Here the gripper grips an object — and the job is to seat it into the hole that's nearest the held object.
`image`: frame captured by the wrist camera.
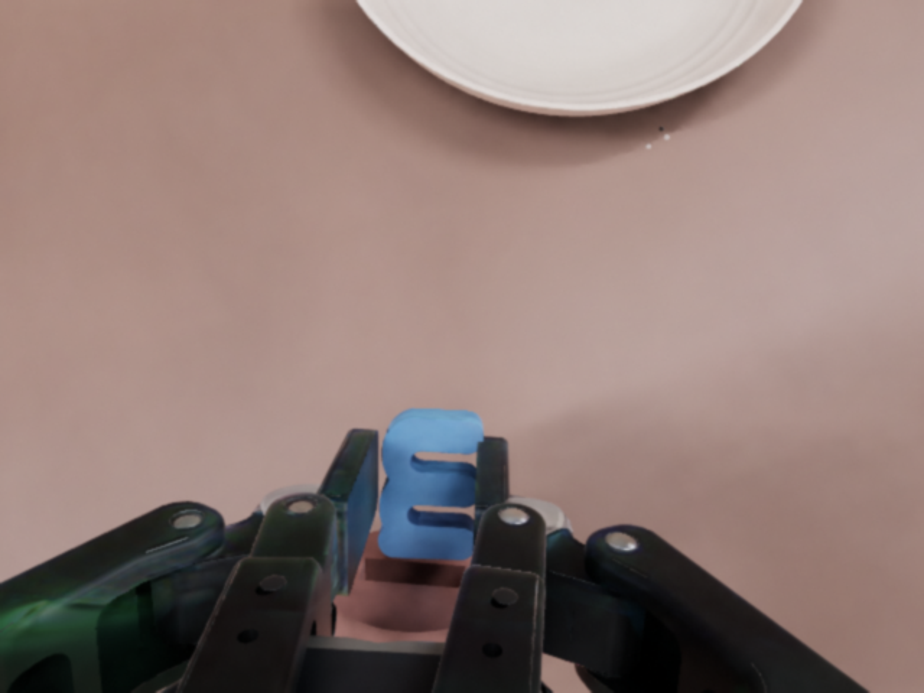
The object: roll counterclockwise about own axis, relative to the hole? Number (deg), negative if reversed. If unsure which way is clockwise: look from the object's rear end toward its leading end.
1.9

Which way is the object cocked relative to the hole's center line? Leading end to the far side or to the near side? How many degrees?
near side, 1.4 deg

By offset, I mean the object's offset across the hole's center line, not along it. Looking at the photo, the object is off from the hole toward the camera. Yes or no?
No

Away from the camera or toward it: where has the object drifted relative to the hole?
Away from it

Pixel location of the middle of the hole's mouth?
(413, 572)

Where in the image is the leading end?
(426, 551)

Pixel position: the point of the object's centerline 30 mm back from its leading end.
(433, 439)

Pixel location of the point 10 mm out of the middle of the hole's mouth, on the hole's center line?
(415, 536)

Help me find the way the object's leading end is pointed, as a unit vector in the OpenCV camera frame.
[-0.07, 0.98, 0.21]

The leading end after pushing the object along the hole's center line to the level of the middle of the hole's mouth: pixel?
(425, 569)
